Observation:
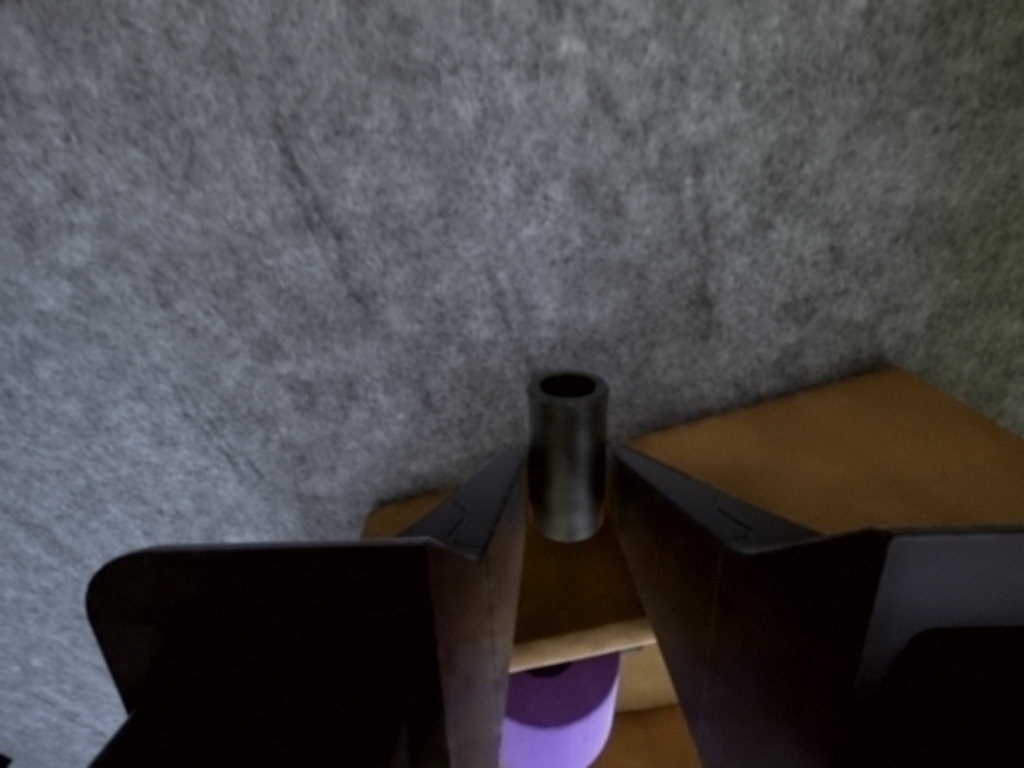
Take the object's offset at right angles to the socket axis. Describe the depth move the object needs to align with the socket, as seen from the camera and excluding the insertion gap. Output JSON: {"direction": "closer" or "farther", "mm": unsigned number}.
{"direction": "farther", "mm": 2}
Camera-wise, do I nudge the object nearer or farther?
farther
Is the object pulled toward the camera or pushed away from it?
pulled
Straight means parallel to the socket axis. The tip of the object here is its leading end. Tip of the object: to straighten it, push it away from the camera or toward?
Away
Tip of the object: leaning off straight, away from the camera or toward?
Toward
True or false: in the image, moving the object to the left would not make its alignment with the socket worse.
True
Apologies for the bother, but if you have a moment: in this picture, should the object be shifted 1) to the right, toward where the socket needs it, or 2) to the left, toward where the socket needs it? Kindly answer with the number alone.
2
